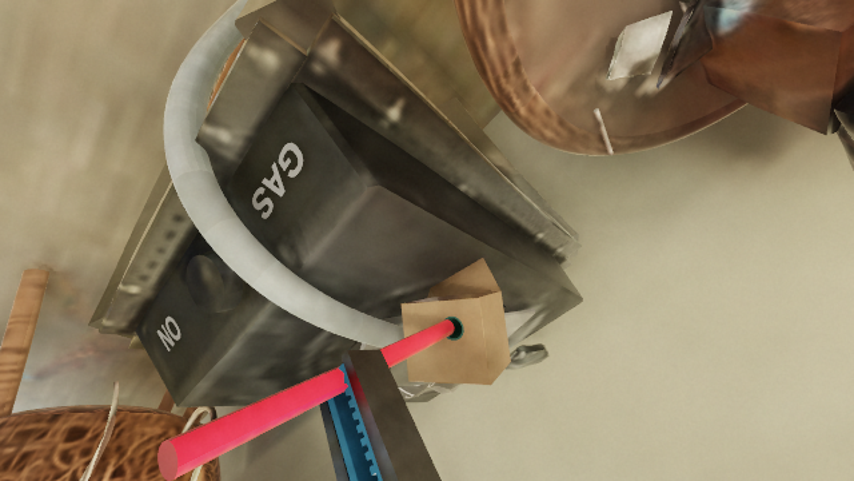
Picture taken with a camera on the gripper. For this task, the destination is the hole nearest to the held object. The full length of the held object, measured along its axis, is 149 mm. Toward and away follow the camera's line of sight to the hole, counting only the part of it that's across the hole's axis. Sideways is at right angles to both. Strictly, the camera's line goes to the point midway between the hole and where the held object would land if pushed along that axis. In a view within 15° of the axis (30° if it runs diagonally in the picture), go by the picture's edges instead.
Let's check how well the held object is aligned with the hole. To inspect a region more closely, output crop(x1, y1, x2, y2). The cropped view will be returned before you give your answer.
crop(370, 250, 510, 390)
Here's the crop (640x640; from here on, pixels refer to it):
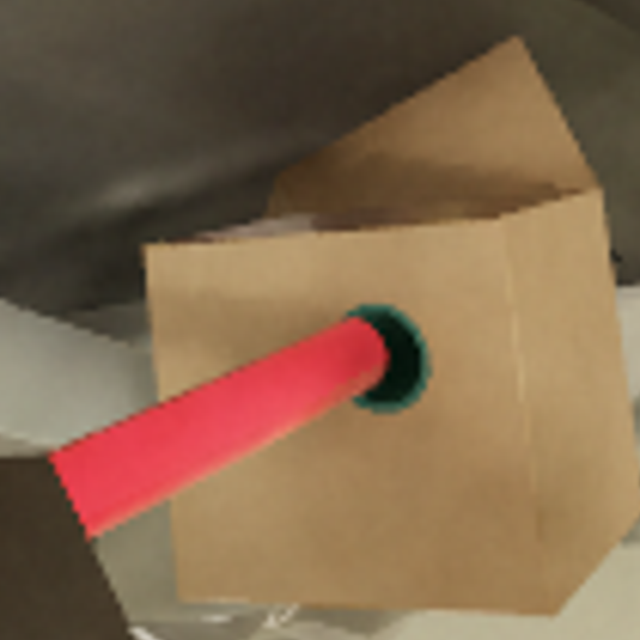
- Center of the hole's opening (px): (379, 358)
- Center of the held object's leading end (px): (352, 355)
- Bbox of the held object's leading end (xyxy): [319, 318, 386, 391]
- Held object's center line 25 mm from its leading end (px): (272, 393)
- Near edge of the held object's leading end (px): (383, 341)
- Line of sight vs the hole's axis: 25.3°
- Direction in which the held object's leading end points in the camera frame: [0.45, 0.06, 0.89]
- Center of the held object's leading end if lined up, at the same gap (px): (371, 361)
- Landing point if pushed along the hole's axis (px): (360, 351)
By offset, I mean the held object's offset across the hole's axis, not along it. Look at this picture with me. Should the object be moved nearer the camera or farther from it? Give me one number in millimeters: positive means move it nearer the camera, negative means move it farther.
+2 mm
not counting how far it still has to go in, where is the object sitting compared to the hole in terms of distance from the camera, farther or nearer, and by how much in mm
farther, 2 mm
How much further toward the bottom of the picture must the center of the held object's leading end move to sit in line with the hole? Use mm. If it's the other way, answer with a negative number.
2
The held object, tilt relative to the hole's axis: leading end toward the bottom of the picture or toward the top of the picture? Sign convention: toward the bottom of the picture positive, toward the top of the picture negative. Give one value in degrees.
-0.9
